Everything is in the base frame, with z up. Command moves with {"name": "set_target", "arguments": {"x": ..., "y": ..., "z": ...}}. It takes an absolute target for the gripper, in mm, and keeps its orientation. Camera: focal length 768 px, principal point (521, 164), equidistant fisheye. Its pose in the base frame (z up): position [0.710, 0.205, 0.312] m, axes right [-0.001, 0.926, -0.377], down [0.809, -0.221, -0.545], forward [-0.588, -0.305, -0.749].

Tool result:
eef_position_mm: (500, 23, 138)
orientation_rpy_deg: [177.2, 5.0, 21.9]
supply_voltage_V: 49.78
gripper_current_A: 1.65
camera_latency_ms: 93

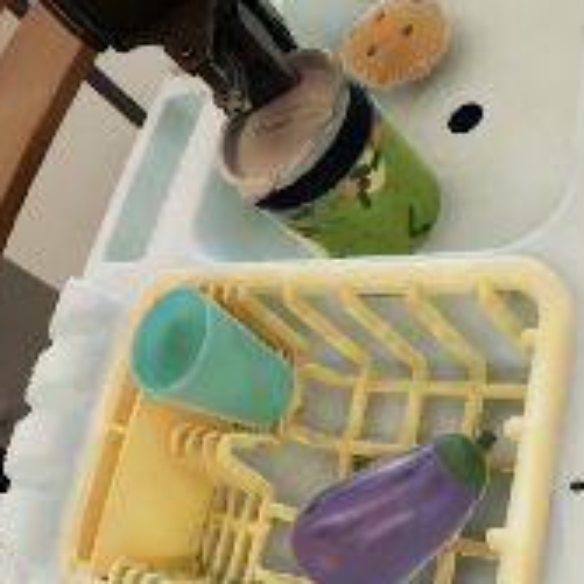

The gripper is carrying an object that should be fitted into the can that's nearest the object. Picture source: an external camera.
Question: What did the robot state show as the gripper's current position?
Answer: (500, 23, 138)
